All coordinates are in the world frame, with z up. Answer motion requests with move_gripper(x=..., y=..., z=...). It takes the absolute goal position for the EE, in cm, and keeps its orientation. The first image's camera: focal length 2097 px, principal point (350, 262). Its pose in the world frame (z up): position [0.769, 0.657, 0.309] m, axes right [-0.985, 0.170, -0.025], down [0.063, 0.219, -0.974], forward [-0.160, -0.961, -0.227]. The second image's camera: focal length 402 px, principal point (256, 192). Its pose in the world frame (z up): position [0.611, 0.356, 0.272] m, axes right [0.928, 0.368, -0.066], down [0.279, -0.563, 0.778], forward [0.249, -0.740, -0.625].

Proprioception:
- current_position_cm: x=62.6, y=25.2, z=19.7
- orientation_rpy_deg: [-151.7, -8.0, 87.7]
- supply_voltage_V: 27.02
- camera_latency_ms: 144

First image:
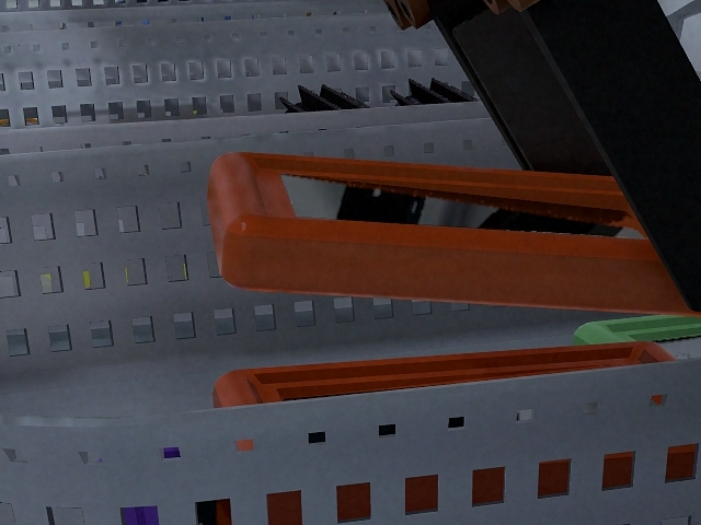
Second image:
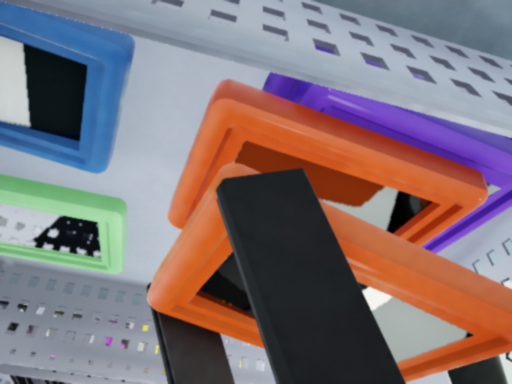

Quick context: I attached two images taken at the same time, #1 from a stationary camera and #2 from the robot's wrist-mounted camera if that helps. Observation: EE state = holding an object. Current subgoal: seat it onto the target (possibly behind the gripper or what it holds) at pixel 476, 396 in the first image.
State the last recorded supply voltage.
27.02 V
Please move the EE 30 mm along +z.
move_gripper(x=62.6, y=25.2, z=22.7)
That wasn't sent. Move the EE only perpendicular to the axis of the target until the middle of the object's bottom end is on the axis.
move_gripper(x=62.4, y=25.0, z=19.7)
